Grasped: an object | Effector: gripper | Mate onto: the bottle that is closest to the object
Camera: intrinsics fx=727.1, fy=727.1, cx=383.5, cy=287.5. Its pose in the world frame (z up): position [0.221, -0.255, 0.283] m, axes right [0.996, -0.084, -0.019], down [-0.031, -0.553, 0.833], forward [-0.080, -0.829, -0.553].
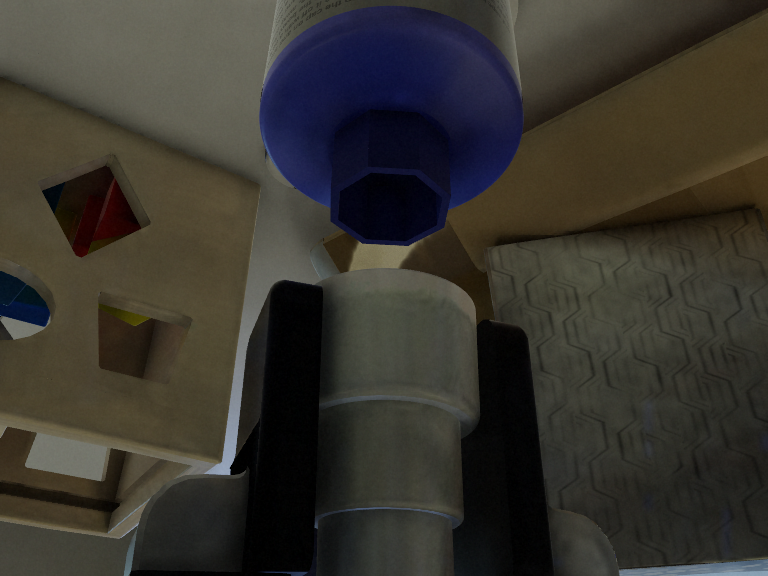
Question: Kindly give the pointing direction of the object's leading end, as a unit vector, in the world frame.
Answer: [-0.01, 0.08, -1.00]

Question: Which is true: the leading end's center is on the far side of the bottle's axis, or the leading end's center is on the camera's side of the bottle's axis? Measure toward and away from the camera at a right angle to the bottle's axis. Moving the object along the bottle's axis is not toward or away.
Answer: Camera's side

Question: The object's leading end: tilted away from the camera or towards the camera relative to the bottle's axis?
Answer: Towards

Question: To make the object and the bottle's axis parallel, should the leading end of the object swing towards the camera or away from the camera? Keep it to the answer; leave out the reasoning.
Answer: Away

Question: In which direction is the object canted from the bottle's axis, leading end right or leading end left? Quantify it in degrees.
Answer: Left, 1 degree

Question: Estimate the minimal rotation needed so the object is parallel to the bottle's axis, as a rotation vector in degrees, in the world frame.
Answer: [-4, 0, 0]
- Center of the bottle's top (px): (388, 209)
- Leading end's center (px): (384, 312)
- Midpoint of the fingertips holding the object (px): (383, 329)
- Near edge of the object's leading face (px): (385, 266)
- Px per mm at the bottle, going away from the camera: 3.6
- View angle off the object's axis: 63 degrees
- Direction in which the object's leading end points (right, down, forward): [0.01, -0.87, 0.49]
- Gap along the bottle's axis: 24.7 mm
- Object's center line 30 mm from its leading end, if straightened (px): (380, 509)
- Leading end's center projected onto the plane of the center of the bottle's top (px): (387, 190)
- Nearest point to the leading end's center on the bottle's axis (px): (386, 329)
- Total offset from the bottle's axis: 5.1 mm
